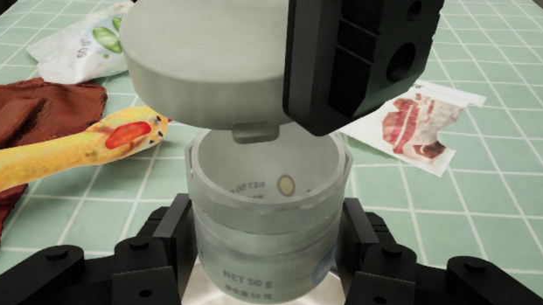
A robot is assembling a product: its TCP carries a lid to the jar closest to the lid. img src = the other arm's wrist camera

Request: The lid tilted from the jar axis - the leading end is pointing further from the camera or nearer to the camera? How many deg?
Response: Further, 5 deg
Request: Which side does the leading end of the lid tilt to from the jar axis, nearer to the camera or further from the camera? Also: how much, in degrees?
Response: Further, 5 deg
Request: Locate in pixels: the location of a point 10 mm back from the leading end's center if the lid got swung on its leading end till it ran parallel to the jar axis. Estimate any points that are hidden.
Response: (246, 20)
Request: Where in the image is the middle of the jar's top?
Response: (268, 150)
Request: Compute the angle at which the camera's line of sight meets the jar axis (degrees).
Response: 52 deg
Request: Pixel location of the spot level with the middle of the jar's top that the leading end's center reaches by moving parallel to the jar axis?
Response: (247, 174)
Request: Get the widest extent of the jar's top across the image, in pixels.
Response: 156 px
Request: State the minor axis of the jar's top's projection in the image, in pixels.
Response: 94 px
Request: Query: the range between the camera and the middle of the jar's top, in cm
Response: 13.5 cm
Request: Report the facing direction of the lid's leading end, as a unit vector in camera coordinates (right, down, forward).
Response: [0.05, 0.72, 0.69]
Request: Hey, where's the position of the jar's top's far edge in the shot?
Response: (267, 108)
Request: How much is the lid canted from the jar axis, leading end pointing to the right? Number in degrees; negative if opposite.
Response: +4
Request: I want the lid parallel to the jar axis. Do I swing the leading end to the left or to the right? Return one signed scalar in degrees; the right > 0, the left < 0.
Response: -4
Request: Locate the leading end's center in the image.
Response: (246, 62)
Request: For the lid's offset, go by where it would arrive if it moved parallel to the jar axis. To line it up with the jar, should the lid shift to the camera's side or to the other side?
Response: the other side
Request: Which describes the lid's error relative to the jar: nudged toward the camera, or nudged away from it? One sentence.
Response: It's nudged toward the camera.
